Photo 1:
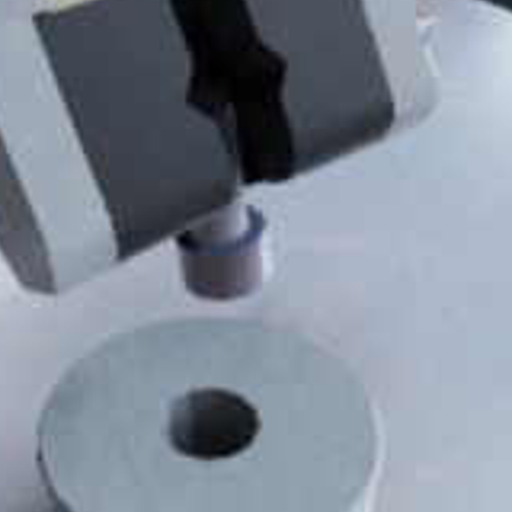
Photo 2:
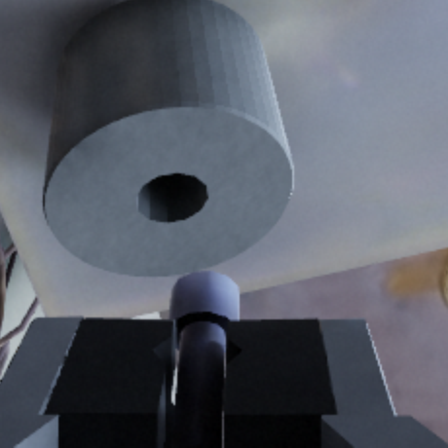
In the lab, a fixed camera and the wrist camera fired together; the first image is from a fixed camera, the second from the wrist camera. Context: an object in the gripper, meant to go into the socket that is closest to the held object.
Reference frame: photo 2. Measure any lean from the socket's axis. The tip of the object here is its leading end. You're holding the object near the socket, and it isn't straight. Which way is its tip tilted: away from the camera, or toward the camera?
away

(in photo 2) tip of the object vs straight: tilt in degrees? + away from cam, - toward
+3.1°

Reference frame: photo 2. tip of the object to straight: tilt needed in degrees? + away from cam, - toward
-3.1°

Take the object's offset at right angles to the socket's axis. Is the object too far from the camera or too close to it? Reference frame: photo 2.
Too close to the camera, by 2 mm.

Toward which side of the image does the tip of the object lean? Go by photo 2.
Right

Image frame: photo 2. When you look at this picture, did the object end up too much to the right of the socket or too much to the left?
right

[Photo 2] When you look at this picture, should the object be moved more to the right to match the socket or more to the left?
left
